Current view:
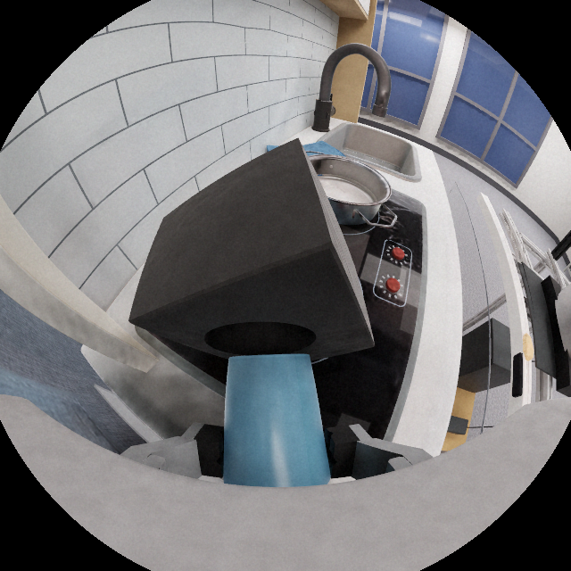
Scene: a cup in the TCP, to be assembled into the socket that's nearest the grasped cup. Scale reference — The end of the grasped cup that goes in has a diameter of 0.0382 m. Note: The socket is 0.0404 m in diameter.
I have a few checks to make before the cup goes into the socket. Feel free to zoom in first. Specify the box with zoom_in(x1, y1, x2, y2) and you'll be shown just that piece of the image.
zoom_in(110, 260, 400, 550)
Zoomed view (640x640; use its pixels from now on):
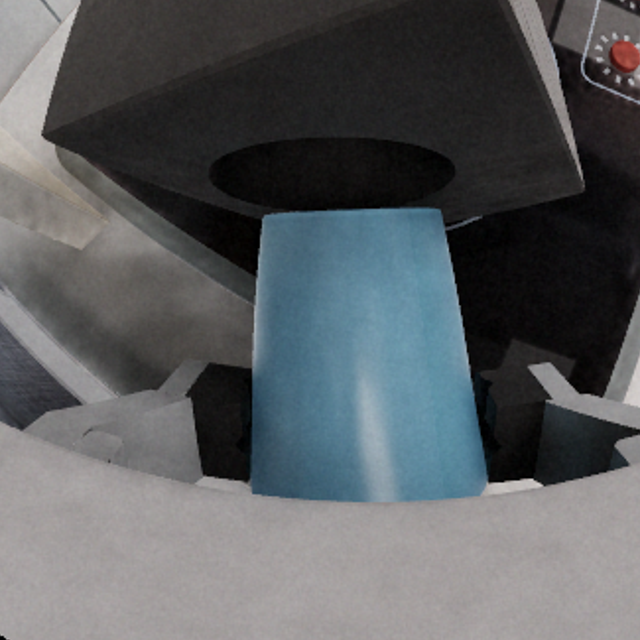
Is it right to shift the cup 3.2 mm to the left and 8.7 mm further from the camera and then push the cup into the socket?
Not yet. That move goes the wrong way. Swing the cup's rear end 10° nearer to the camera, pivoting on its leading end. Shift the cup 3.2 mm to the left and 8.7 mm nearer to the camera. Then slide it straight in.
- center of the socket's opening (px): (332, 183)
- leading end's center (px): (351, 215)
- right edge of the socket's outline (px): (453, 178)
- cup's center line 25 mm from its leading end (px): (359, 351)
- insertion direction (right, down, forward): [-0.07, -0.85, 0.53]
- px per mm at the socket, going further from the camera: 1.8
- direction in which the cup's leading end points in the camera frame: [-0.06, -0.93, 0.37]
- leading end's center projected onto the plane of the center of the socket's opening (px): (351, 197)
